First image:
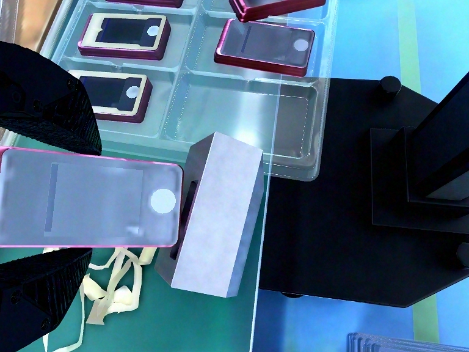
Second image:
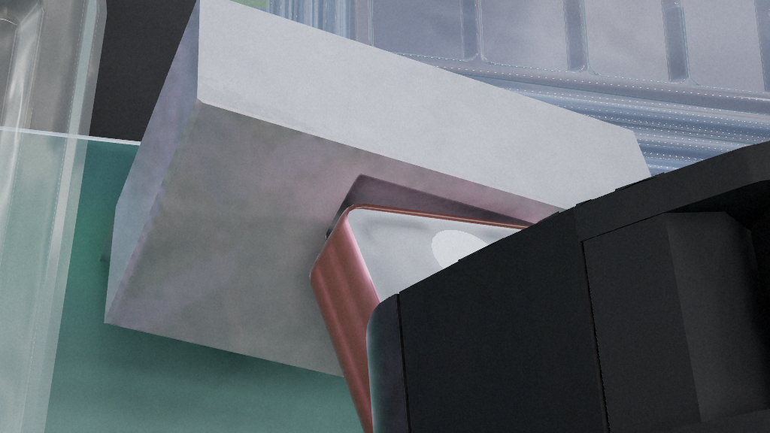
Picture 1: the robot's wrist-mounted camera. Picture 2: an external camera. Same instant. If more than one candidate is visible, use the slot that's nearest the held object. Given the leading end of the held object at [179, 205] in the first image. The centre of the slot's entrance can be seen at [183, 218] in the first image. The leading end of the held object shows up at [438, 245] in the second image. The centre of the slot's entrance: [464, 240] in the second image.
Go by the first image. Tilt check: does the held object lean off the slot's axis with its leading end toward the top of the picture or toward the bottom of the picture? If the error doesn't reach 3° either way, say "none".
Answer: up

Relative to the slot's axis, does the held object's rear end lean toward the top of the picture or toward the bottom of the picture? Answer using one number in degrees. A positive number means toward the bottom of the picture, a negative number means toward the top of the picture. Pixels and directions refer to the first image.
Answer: 13

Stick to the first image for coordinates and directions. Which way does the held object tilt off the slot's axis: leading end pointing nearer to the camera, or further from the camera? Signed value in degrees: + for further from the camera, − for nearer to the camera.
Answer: 1

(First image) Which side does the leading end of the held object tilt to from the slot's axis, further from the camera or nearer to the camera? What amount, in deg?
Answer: 1° further

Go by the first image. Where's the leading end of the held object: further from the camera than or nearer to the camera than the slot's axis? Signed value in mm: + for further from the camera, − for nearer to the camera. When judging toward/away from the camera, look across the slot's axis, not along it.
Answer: -1.6

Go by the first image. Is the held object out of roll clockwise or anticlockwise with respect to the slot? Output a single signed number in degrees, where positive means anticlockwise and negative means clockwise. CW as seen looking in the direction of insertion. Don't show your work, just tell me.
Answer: -1

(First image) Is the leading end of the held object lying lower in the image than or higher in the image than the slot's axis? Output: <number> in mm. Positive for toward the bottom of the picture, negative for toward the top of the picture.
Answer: -7.6

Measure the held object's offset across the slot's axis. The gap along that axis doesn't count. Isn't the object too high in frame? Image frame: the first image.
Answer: Yes

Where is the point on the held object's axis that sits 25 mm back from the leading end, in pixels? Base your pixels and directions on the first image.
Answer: [139, 203]

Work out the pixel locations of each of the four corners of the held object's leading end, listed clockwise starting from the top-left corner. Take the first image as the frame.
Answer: [178, 169], [185, 167], [179, 244], [173, 241]

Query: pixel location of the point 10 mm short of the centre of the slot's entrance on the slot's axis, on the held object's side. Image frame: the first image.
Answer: [169, 214]

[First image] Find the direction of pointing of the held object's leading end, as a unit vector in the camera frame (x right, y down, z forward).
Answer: [0.91, 0.09, 0.40]

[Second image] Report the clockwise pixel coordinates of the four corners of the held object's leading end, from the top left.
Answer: [344, 198], [560, 227], [519, 285], [309, 263]

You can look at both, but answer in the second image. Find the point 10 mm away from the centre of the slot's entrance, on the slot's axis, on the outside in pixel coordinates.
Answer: [471, 275]

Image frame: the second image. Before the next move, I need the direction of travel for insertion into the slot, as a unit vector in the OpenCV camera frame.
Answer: [-0.10, -0.65, 0.75]

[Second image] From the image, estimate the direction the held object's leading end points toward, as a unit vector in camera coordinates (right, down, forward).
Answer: [-0.30, -0.69, 0.66]

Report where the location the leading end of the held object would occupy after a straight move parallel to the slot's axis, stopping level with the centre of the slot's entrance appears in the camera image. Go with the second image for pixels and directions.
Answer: [434, 224]

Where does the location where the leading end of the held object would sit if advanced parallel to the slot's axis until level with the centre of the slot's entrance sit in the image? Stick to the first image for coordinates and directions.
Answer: [187, 207]
